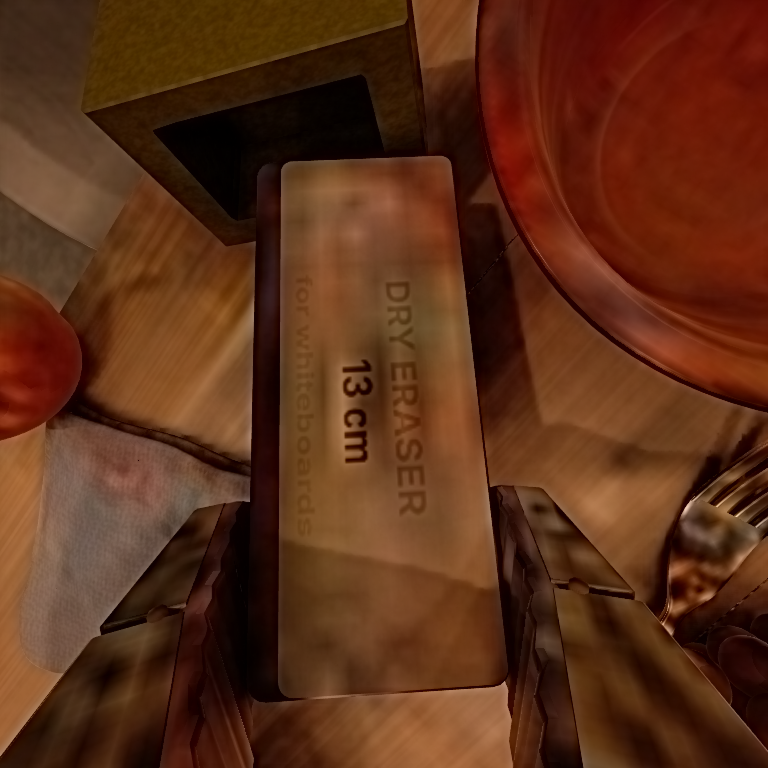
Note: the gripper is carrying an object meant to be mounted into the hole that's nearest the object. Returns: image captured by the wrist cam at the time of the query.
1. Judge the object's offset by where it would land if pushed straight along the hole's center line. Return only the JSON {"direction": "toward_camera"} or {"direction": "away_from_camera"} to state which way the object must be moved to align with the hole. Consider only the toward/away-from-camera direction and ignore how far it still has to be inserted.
{"direction": "toward_camera"}
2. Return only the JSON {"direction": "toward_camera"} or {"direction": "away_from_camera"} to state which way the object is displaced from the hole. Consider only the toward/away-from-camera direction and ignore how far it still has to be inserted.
{"direction": "away_from_camera"}
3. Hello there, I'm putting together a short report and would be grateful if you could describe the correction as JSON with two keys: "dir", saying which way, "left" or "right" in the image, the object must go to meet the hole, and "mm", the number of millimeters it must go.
{"dir": "left", "mm": 21.6}
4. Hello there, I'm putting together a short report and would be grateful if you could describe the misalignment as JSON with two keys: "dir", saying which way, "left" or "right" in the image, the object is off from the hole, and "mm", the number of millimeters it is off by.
{"dir": "right", "mm": 21.6}
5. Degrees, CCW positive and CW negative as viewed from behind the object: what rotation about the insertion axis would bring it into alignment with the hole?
12.6°
